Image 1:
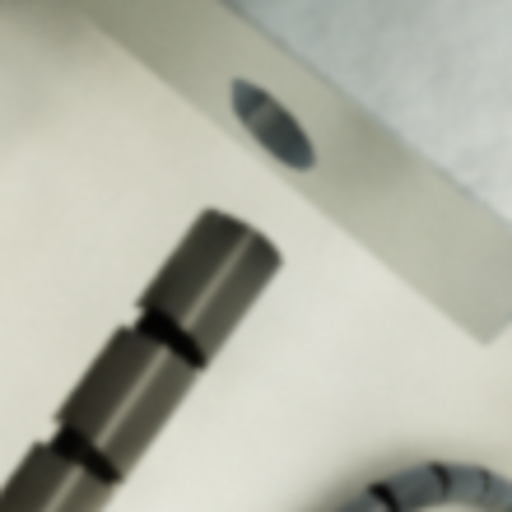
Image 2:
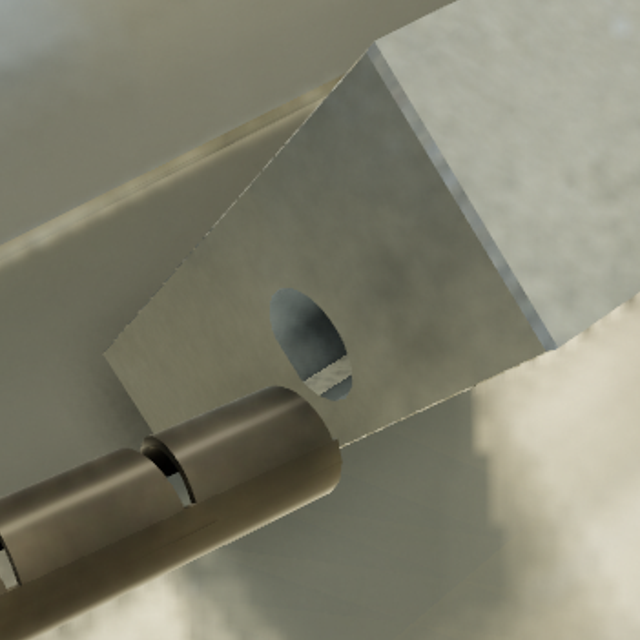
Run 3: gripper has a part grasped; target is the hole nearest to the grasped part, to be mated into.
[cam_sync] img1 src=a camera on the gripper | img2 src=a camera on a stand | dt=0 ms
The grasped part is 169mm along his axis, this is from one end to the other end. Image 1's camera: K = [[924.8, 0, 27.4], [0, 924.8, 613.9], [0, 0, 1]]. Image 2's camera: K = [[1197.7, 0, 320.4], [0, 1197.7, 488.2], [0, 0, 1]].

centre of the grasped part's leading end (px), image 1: (246, 231)
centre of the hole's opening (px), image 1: (270, 126)
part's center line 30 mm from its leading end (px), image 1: (85, 453)
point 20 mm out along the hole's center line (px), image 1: (135, 280)
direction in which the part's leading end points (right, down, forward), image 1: [0.59, -0.81, -0.03]
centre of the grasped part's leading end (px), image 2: (303, 438)
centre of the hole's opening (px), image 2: (310, 345)
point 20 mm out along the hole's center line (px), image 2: (134, 453)
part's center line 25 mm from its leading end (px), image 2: (55, 550)
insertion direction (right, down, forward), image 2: [0.75, -0.51, 0.41]
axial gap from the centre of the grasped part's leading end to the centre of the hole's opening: 7.3 mm
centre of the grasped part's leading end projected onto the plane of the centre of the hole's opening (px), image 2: (364, 398)
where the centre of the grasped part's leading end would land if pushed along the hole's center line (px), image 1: (295, 177)
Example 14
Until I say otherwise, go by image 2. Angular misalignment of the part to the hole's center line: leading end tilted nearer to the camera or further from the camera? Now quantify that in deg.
further, 8 degrees
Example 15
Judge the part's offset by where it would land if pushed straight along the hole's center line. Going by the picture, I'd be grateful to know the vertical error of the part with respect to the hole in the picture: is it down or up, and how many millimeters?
Down, 6.7 mm
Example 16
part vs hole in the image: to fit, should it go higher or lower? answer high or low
high
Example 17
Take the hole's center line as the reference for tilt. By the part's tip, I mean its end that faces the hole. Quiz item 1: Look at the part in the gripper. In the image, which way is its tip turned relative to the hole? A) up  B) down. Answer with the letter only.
B
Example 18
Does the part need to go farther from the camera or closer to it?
Farther from the camera, by 3.6 mm.
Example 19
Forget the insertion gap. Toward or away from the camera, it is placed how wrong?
Too much toward the camera
